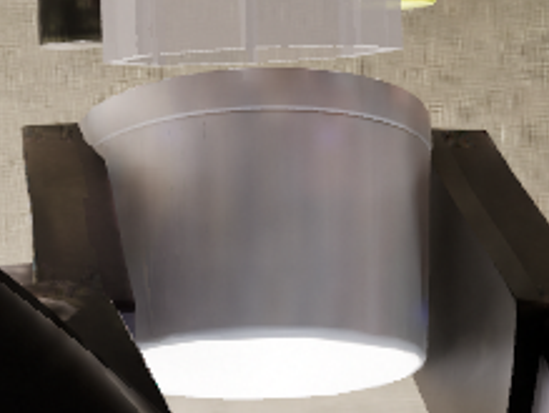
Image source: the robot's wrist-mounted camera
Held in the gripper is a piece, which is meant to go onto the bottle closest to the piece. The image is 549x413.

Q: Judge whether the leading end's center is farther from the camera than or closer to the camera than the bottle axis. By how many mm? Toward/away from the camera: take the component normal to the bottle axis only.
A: Unclear from this view: probably between 3.0 mm closer and 15.0 mm farther. I'd look again from closer, or from another side.

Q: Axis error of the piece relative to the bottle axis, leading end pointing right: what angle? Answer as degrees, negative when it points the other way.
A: -0.2

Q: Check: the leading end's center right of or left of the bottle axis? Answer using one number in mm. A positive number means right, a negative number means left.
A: -0.2

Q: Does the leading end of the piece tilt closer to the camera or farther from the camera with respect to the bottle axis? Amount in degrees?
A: farther, 18.2°

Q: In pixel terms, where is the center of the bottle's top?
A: [249, 56]

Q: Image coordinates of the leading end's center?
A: [250, 127]

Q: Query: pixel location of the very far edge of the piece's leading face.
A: [252, 179]

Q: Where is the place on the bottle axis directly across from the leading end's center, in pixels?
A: [252, 126]

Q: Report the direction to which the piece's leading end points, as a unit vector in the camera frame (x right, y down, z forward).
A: [0.02, -0.95, 0.32]

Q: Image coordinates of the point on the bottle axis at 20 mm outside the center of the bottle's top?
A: [258, 269]

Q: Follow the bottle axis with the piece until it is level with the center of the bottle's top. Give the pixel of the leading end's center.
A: [247, 57]

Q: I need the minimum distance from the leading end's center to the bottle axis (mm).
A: 2.4 mm
